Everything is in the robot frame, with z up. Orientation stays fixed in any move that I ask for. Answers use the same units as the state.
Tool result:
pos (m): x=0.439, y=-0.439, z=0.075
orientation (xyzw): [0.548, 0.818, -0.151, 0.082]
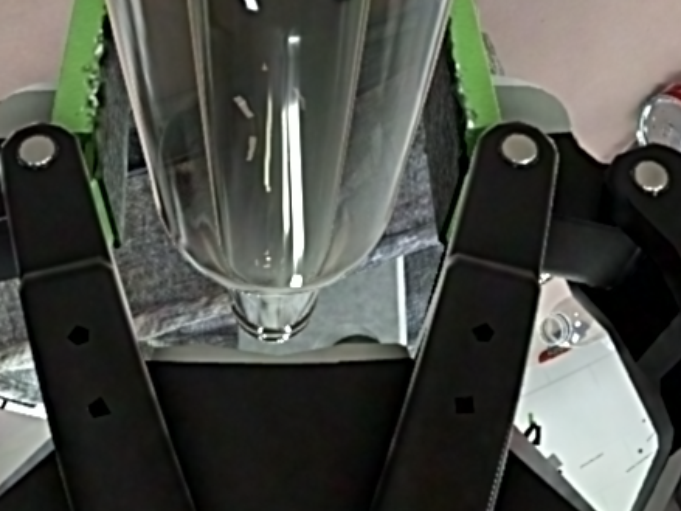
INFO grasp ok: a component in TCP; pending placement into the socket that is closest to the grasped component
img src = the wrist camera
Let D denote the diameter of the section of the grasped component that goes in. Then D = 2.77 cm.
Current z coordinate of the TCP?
0.075 m
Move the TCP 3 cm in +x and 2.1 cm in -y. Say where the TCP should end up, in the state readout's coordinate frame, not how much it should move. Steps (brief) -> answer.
Now at x=0.439, y=-0.439, z=0.075
Move by x=0.030, y=-0.021, z=0.000
x: 0.439 + 0.030 = 0.469
y: -0.439 - 0.021 = -0.460
z: 0.075 + 0.000 = 0.075
=> x=0.469, y=-0.460, z=0.075
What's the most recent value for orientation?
[0.548, 0.818, -0.151, 0.082]
